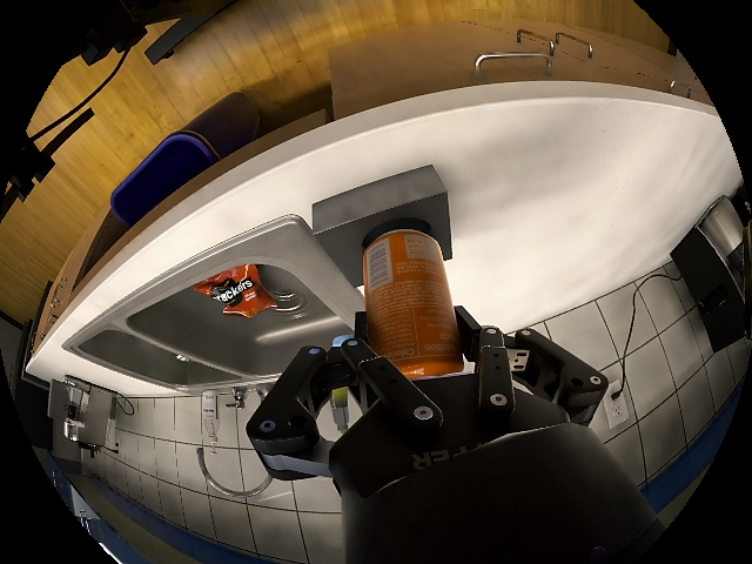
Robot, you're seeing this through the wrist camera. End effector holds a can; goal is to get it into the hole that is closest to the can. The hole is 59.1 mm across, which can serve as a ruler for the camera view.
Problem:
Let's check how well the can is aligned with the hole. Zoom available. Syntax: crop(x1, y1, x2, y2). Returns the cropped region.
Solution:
crop(270, 170, 500, 400)
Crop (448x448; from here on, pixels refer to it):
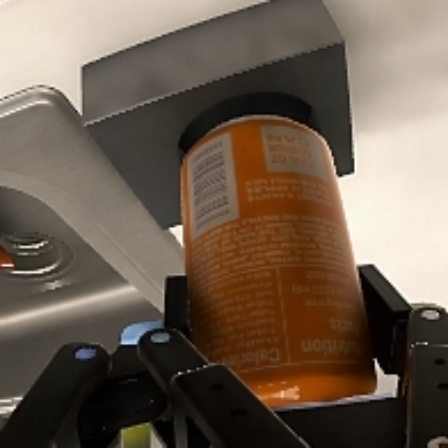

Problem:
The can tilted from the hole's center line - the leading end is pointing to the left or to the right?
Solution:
Right
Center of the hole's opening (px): (250, 145)
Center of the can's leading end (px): (254, 155)
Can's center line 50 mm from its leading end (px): (270, 272)
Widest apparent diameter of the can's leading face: 125 px
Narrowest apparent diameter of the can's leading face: 76 px
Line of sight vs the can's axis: 53°
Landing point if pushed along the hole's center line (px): (251, 144)
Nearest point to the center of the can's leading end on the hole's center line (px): (253, 156)
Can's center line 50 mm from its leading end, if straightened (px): (286, 269)
